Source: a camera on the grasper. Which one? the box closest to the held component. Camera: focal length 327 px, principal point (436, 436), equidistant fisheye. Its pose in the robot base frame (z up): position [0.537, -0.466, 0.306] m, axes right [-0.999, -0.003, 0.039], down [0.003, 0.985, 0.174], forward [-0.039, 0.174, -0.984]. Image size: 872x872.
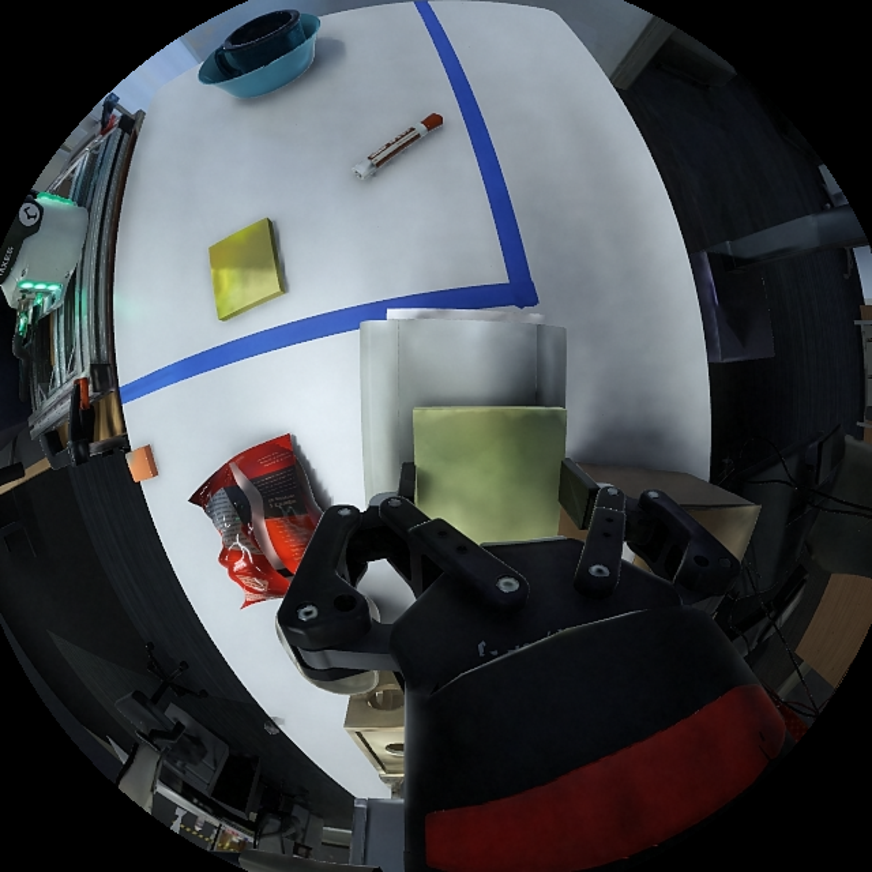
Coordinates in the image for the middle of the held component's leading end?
(489, 479)
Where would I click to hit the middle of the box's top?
(467, 424)
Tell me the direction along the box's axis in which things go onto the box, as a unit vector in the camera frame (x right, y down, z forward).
[-0.04, -0.17, 0.98]
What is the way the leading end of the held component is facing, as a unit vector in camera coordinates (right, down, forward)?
[-0.03, -0.17, 0.98]
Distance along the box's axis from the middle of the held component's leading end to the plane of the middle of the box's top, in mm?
Hard to tell from nearly end-on: about 0 to 8 mm. A look from the side would settle it.
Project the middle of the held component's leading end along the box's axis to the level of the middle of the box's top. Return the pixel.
(487, 476)
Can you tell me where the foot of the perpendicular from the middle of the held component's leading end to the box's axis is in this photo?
(468, 425)
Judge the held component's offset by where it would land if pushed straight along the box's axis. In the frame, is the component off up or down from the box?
down
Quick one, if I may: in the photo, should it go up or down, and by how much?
Up, 28.4 mm
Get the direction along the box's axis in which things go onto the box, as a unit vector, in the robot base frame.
[0.00, 0.00, -1.00]
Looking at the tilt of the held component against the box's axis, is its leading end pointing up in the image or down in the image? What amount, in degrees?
0 degrees
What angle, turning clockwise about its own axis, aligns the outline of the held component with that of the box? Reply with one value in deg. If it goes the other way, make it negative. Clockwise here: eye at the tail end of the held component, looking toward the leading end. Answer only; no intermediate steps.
1
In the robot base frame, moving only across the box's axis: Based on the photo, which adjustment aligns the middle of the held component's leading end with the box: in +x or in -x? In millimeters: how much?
+x, 11.7 mm
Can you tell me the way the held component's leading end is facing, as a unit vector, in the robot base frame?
[-0.01, 0.00, -1.00]
